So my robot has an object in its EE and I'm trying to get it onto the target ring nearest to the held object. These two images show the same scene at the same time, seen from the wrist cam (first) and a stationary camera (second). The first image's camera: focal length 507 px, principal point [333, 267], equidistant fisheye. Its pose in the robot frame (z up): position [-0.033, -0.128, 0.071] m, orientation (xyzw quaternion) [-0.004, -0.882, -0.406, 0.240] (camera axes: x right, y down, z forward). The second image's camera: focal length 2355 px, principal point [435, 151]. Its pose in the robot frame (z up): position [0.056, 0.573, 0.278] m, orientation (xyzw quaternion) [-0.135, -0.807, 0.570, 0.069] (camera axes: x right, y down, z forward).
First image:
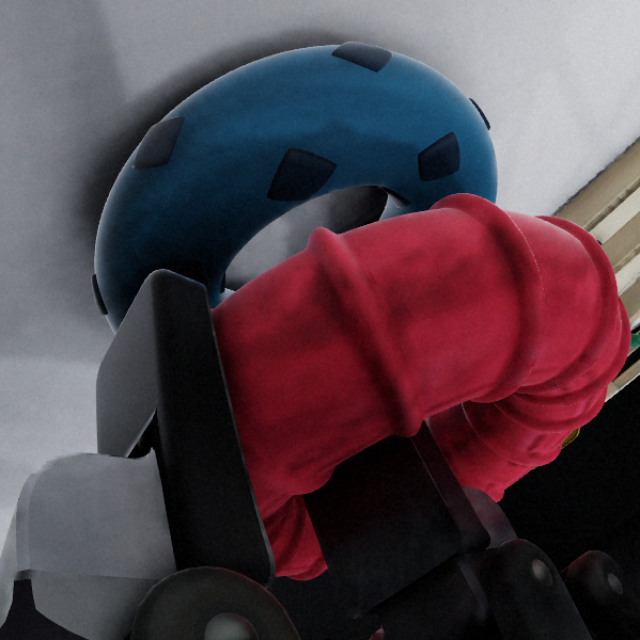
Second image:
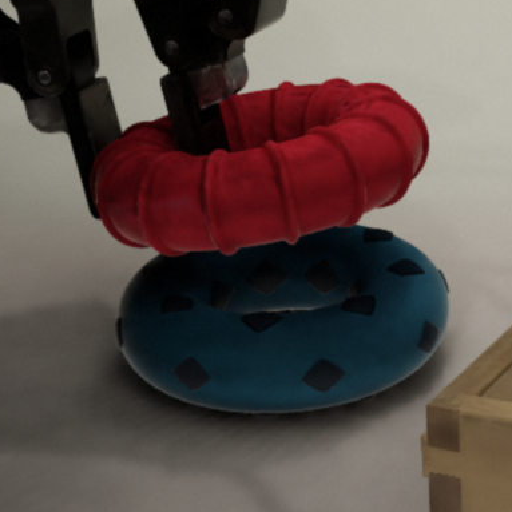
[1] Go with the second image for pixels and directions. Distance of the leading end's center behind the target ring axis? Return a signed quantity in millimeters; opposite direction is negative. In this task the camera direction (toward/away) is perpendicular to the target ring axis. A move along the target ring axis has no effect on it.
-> -3
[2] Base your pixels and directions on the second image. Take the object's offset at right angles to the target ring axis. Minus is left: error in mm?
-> -2 mm
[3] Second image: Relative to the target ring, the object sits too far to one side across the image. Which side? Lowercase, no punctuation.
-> left
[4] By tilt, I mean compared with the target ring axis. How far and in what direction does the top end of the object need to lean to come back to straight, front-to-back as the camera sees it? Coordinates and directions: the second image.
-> 5.2° toward the camera
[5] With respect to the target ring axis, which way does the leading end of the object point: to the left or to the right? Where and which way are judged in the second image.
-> right
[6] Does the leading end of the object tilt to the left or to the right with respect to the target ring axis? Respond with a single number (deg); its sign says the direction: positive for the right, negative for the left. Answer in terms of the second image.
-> +7.0
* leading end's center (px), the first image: [364, 374]
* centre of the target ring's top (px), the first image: [339, 297]
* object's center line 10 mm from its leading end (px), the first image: [385, 415]
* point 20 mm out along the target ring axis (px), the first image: [383, 373]
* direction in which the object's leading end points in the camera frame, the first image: [-0.35, -0.65, 0.67]
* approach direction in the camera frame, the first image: [-0.43, -0.71, 0.55]
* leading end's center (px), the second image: [269, 211]
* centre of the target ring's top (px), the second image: [280, 265]
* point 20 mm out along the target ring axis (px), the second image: [276, 201]
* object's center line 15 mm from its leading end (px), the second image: [259, 161]
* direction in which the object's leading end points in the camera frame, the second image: [0.17, 0.95, 0.26]
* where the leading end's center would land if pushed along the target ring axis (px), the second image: [273, 269]
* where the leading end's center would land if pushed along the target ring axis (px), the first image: [326, 306]
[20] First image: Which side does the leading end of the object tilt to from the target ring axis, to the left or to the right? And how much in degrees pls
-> 2.0 degrees right
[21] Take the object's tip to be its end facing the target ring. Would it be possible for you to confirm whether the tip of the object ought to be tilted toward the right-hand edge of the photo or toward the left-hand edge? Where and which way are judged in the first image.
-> It ought to be tilted toward the left-hand edge.
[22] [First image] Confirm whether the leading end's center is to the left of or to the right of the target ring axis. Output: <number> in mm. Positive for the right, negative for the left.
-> -3
